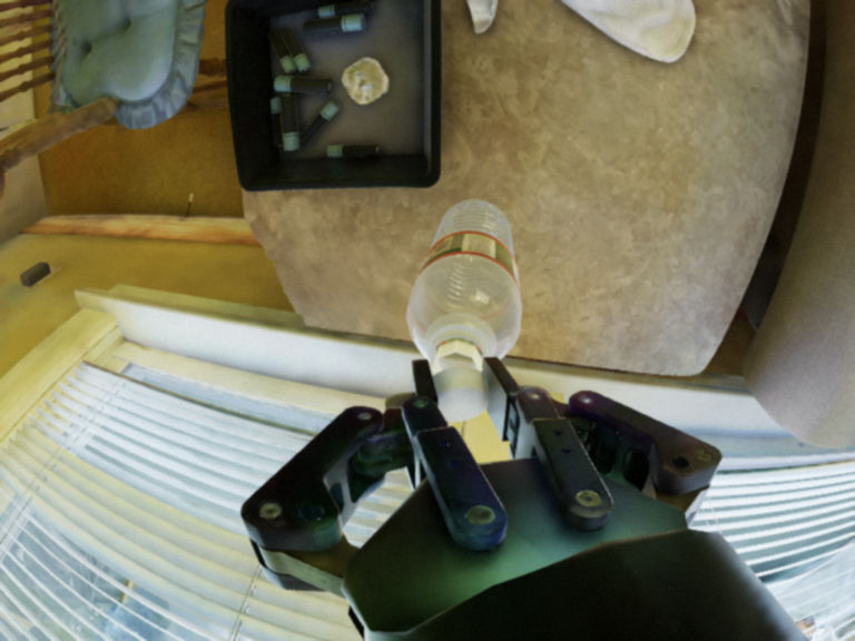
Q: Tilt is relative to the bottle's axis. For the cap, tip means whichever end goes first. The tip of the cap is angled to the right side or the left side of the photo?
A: It is angled to the left side.
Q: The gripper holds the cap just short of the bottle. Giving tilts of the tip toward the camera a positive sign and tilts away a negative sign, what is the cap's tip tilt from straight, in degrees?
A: +11°
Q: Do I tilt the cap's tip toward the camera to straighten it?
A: No.
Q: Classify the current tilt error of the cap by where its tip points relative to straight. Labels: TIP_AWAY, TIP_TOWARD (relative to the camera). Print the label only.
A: TIP_TOWARD
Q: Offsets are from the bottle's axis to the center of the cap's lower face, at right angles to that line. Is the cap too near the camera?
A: No
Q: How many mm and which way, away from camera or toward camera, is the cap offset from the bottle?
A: 3.5 mm away from the camera.
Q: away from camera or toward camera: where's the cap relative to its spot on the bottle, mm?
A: away from camera, 3.5 mm
